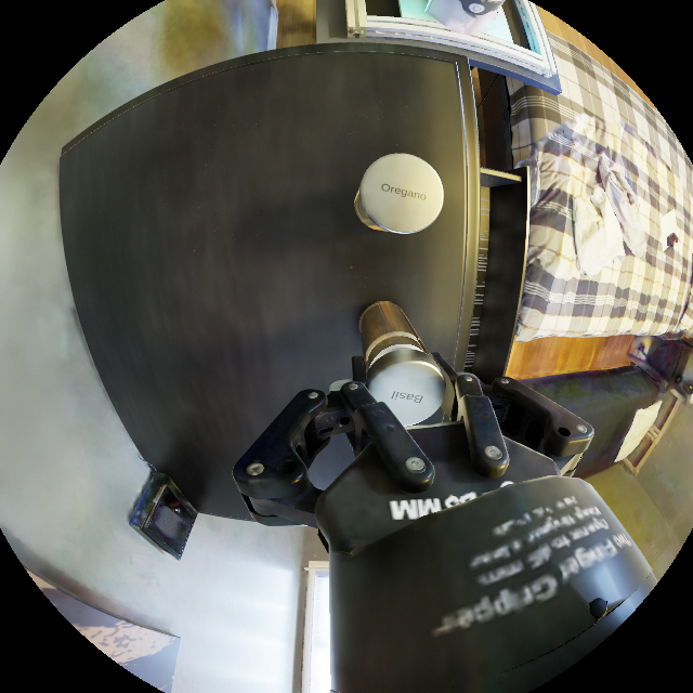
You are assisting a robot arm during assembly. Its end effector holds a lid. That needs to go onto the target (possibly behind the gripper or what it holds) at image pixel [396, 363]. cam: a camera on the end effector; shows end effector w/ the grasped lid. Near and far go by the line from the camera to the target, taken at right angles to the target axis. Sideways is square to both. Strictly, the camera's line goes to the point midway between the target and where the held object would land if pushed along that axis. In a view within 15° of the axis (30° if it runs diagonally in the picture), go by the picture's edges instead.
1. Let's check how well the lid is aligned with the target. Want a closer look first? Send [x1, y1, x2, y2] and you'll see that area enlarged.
[350, 290, 510, 450]
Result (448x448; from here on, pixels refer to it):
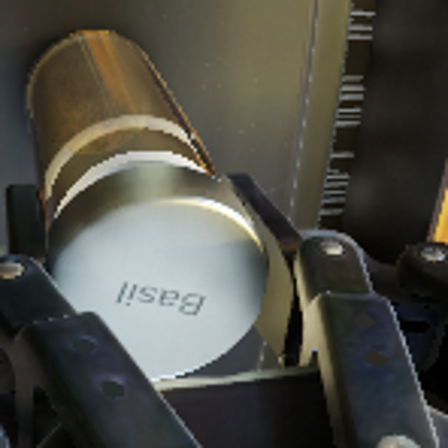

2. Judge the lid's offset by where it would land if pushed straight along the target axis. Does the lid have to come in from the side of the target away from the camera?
No

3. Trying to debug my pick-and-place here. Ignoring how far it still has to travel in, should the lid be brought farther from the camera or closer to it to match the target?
Farther

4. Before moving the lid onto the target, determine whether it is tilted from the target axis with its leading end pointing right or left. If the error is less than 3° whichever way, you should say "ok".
ok
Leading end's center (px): [147, 258]
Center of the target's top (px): [131, 203]
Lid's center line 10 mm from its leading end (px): [157, 287]
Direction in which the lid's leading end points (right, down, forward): [-0.01, -0.45, 0.89]
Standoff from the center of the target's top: 28.9 mm
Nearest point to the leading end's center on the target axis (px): [155, 271]
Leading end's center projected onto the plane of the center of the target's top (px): [124, 190]
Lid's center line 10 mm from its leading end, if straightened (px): [157, 286]
